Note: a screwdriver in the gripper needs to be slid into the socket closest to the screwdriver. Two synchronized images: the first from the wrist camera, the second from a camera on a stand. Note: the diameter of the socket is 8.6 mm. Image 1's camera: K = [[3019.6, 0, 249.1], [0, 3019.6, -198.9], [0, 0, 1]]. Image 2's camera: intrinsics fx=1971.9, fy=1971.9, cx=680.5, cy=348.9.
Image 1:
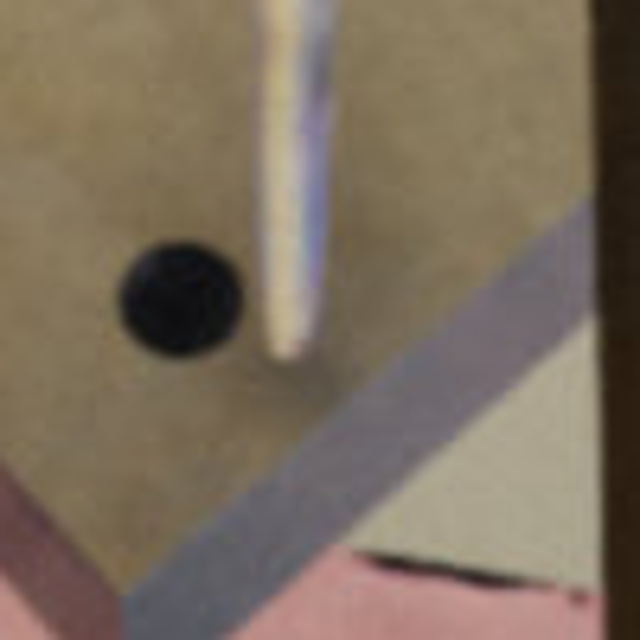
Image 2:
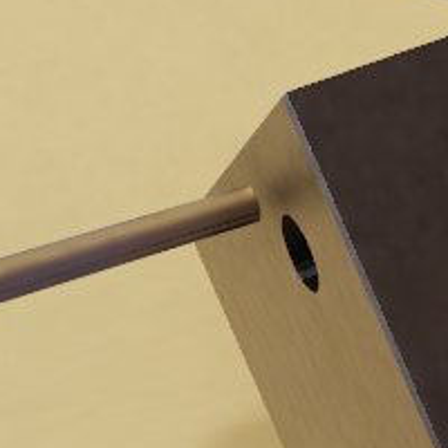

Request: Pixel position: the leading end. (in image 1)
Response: (289, 329)

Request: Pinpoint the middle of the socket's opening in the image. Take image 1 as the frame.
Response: (180, 299)

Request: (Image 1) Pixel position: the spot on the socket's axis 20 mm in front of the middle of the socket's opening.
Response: (176, 166)

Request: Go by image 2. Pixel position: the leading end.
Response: (252, 203)

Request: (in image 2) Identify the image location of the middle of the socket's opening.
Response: (300, 253)

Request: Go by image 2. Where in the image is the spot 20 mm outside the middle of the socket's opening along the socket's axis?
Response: (115, 324)

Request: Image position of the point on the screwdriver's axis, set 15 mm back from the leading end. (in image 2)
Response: (114, 245)

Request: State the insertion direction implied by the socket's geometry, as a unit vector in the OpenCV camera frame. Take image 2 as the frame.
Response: [0.83, -0.37, 0.41]

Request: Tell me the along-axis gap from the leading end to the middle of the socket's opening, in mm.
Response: 1.5 mm

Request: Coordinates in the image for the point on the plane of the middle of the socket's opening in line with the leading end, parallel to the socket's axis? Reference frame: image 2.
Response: (266, 198)

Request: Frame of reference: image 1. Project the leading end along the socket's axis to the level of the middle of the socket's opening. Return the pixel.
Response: (289, 338)

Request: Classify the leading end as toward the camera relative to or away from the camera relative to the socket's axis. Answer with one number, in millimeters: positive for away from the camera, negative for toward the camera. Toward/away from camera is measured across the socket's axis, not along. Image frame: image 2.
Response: 4.3

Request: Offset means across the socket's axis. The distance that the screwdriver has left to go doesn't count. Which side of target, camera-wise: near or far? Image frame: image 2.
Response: Far.

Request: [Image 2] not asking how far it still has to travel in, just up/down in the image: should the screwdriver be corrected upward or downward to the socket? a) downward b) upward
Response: a

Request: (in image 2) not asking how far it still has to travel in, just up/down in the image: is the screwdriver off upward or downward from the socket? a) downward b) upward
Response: b

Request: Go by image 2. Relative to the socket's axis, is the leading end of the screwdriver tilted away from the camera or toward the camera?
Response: away

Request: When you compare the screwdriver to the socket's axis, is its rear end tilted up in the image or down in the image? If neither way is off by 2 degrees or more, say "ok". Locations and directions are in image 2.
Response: up

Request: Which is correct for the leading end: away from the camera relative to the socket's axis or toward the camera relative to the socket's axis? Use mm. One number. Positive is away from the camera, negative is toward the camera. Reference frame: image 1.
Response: -2.8

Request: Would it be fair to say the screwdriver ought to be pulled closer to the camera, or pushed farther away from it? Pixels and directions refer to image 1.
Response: pushed
